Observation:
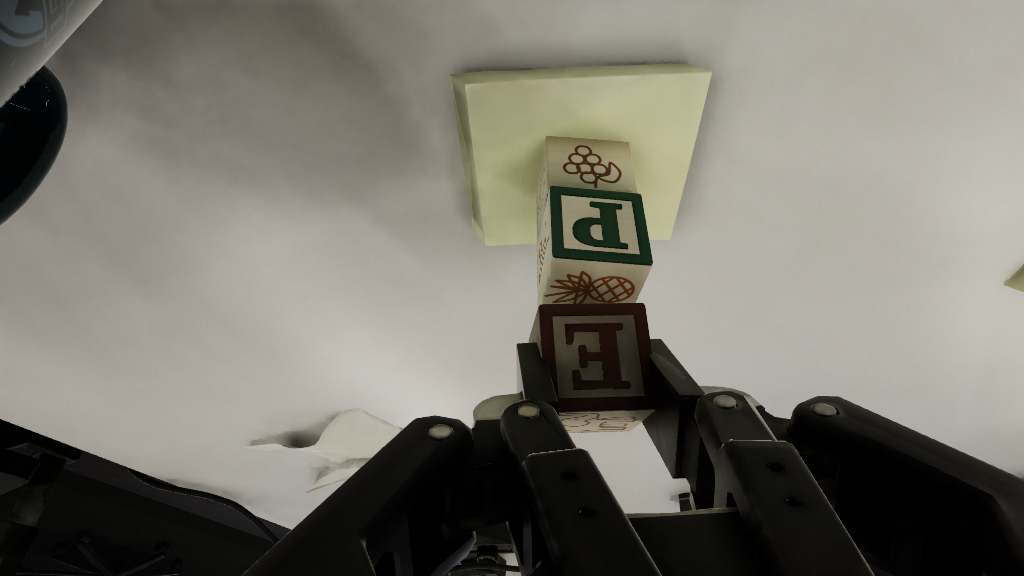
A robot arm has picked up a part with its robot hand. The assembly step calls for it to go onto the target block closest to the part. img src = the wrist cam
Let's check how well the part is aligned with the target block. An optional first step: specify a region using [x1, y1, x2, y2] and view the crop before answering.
[430, 200, 740, 510]
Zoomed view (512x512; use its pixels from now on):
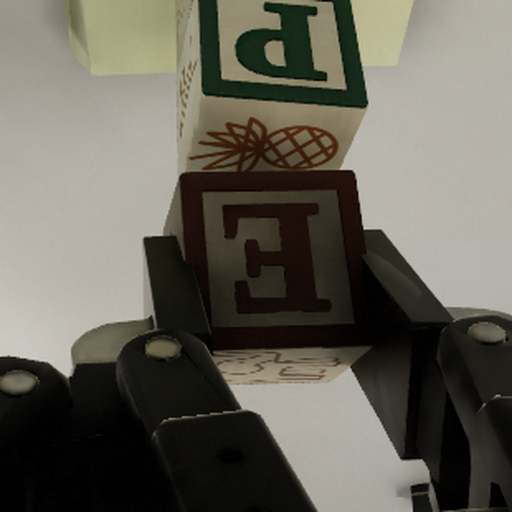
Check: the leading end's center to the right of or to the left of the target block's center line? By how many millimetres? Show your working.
Leading end at (252, 201), target block at (268, 151)
Gap along the axis ≈ 10.9 mm
Pushed straight on, it lands at (248, 153)
Its miss has a component of 20.0 px to the left
Scale that way ≈ 5.46 px/mm
Offset = 20.0 / 5.46 = 3.7 mm
Answer: left, 3.7 mm
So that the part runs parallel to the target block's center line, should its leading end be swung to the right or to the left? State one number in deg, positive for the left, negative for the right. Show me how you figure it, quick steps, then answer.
Leading end at (252, 201)
20 mm back along its center line: (262, 312)
If it were straight, that would be at (259, 301)
The difference has a component of 2.4 px to the right
At about 6.0 px/mm, that's 2.4 / 6.0 = 0.4 mm
Its tail end leans asin(0.4 / 20) = 1° that way, so its leading end points to the left
Answer: -1
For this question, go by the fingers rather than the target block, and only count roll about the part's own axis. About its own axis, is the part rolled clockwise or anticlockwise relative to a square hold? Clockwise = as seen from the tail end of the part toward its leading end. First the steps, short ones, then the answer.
Across its leading end, its midline runs from (169, 203) to (333, 200)
Square in the fingers, that would run from (169, 204) to (334, 199)
So it's rolled about 2° clockwise
Answer: clockwise
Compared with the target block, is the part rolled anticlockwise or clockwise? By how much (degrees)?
anticlockwise, 2 degrees
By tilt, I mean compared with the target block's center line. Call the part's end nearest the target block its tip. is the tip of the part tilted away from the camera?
no
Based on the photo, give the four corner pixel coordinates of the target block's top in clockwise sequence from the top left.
(201, 92), (371, 105), (326, 202), (177, 191)
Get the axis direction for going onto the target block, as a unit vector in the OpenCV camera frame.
[0.01, -0.79, 0.62]
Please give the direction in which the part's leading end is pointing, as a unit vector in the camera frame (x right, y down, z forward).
[-0.04, -0.91, 0.41]
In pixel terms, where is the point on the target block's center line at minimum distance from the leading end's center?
(272, 199)
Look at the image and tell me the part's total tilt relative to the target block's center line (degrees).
14 degrees
